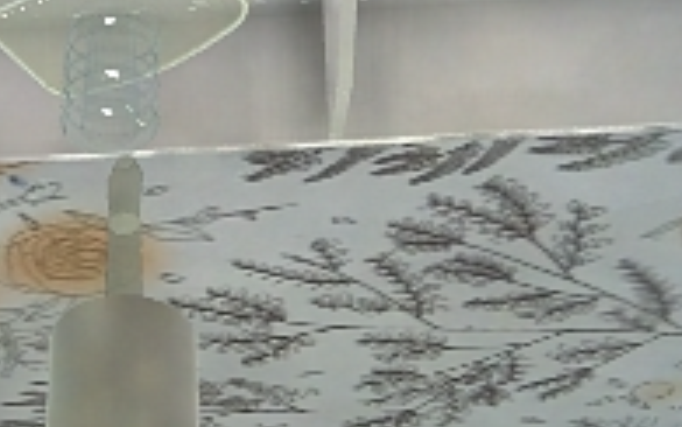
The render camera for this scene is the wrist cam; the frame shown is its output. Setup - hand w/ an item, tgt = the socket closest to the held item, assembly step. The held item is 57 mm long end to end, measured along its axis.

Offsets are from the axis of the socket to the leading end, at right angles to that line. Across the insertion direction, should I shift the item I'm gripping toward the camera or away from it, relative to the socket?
I should shift it toward the camera.

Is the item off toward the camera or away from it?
away

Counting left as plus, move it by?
2 mm

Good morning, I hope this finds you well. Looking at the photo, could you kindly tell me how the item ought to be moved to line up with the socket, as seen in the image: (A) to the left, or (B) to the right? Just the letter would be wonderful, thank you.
A

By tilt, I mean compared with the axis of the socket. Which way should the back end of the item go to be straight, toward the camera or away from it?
Away from the camera, by 9°.
